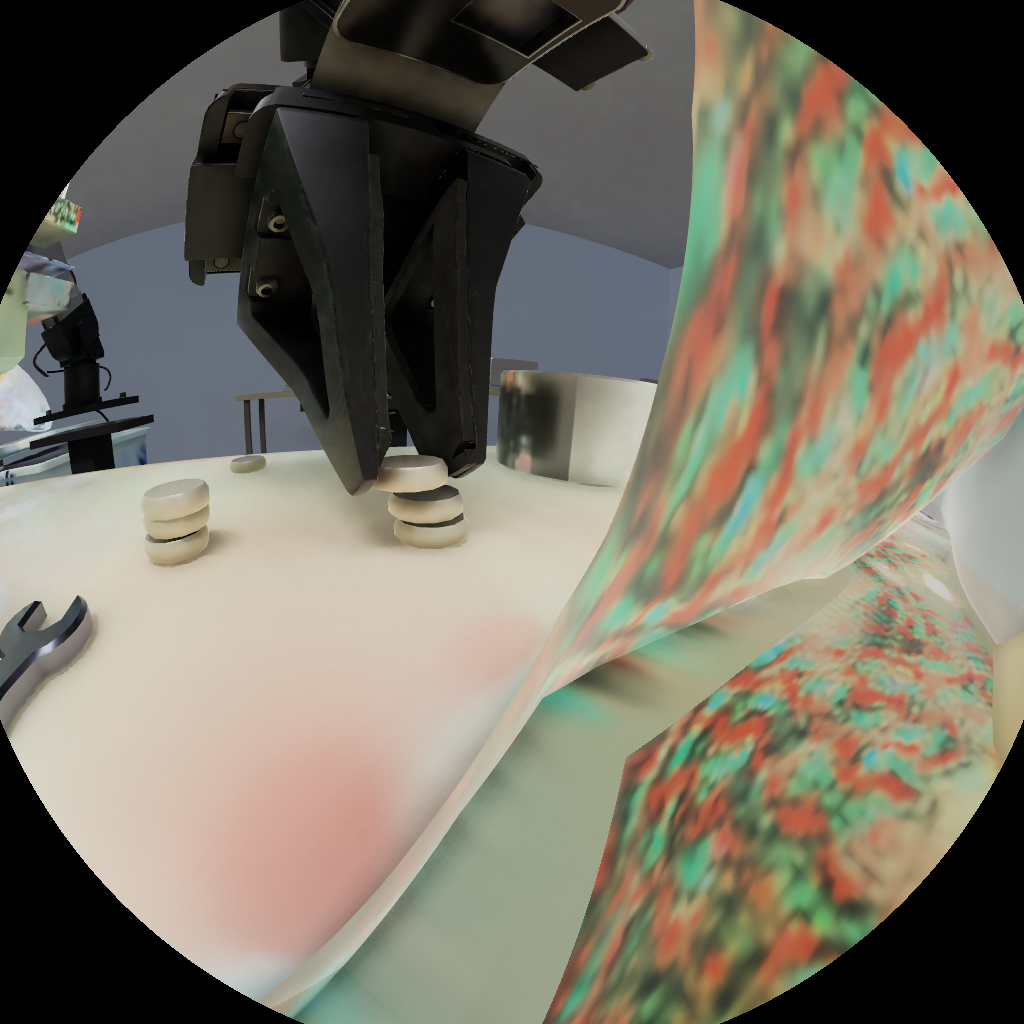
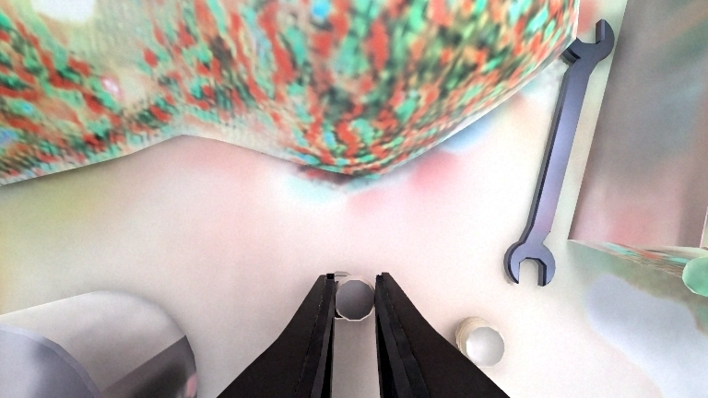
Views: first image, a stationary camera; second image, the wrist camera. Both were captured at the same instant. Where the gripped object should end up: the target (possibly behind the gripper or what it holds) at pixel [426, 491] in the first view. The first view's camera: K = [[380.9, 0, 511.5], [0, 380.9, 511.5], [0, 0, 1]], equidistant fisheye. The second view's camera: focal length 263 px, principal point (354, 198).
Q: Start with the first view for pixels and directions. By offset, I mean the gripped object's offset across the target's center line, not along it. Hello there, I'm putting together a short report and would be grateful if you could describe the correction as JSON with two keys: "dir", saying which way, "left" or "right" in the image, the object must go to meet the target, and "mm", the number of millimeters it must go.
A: {"dir": "right", "mm": 3.7}
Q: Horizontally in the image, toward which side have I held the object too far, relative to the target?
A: The left.
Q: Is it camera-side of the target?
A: Yes.
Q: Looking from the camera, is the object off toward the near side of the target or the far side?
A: Near side
